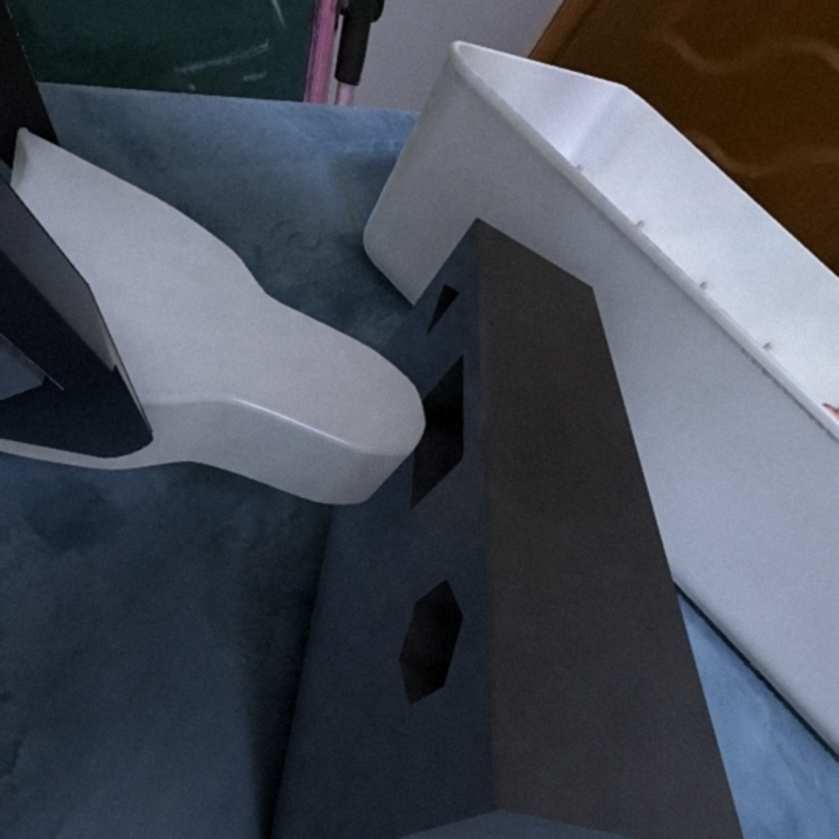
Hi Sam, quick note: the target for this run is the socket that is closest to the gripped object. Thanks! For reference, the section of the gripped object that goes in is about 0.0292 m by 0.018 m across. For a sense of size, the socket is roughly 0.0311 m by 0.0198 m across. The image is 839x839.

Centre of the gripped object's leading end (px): (404, 448)
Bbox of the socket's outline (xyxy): [410, 352, 463, 510]
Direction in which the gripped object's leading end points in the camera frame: [0.85, 0.41, 0.34]
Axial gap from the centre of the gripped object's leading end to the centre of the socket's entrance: 6 mm
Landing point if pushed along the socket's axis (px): (428, 458)
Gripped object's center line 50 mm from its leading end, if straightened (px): (162, 343)

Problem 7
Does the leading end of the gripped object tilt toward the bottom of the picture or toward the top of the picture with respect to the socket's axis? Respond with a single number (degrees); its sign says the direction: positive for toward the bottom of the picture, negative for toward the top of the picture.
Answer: 1

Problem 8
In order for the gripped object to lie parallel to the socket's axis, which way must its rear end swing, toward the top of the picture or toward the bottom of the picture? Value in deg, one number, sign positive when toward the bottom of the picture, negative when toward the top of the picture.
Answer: 1

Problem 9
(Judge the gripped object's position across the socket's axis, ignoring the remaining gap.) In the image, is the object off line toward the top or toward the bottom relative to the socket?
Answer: Toward the bottom

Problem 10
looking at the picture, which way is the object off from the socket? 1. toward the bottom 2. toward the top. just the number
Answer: 1

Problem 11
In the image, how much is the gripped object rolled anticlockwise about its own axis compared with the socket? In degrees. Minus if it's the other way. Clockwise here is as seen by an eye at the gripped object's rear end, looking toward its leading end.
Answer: 1

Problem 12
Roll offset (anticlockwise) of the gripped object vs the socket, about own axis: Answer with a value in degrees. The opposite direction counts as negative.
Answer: 1
